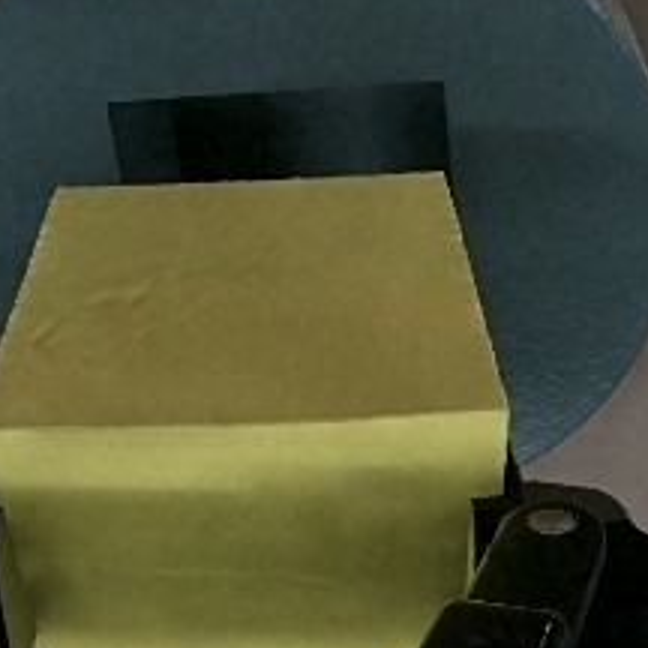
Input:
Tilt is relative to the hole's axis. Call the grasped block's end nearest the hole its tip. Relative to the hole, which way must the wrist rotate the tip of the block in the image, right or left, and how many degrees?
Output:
Right, 9 degrees
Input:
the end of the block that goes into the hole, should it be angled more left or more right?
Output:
right
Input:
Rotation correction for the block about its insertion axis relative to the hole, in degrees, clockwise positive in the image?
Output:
-5
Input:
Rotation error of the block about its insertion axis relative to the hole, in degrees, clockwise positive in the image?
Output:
+5
